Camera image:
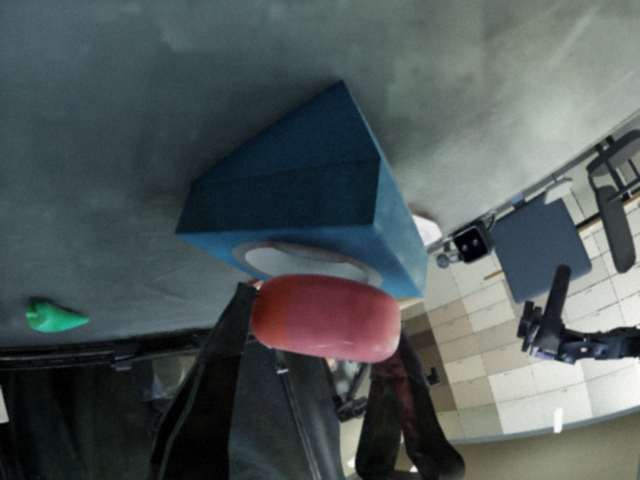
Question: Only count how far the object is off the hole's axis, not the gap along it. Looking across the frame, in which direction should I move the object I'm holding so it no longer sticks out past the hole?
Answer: To the left.
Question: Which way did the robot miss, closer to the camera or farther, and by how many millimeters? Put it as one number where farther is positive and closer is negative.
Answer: -31 mm
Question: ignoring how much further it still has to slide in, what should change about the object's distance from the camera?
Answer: make it farther
